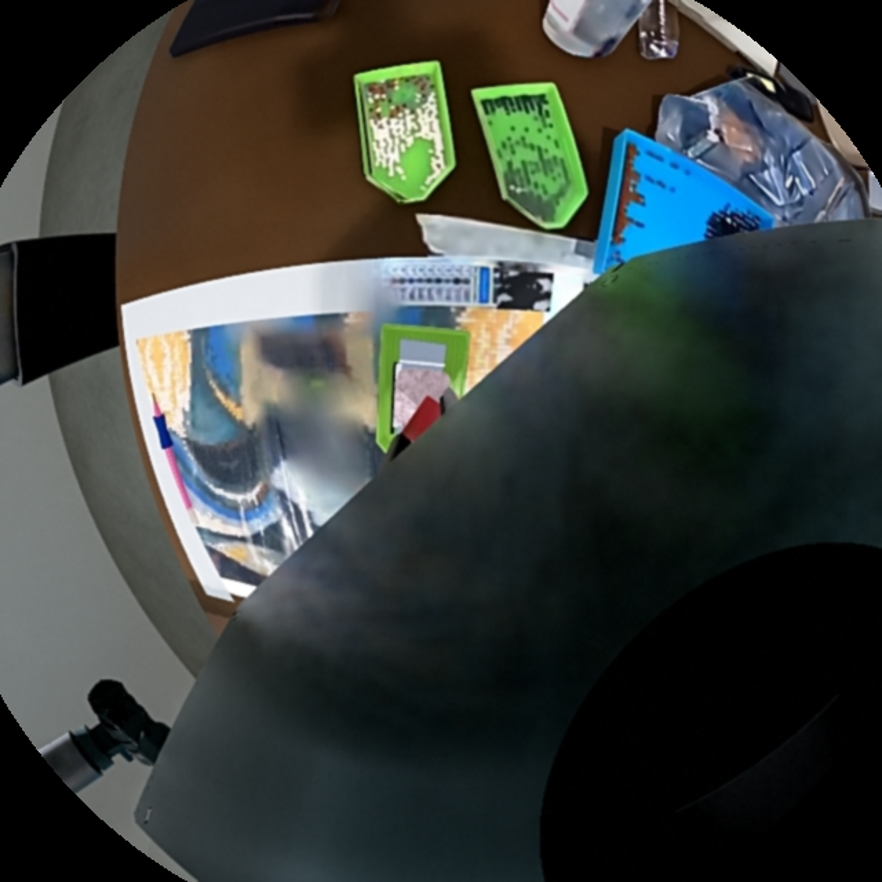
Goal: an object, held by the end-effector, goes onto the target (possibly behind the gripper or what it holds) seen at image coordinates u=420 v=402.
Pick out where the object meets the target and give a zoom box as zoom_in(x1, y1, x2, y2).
zoom_in(350, 330, 520, 500)
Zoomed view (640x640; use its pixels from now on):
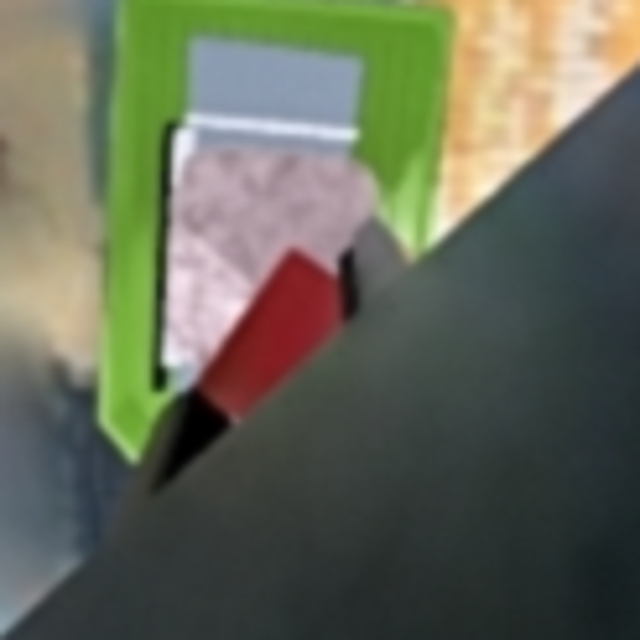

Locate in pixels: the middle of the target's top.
(267, 272)

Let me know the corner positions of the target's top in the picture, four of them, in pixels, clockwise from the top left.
(180, 158), (373, 177), (350, 381), (169, 361)

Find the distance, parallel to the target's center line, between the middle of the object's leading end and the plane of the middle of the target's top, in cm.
3.39 cm

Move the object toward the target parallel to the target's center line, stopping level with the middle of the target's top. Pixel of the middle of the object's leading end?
(333, 279)

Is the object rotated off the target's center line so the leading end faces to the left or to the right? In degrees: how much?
left, 3°

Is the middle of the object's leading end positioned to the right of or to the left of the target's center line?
right

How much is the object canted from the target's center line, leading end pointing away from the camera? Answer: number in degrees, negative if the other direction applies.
6

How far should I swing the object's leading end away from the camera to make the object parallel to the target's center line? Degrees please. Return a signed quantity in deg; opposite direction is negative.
-6
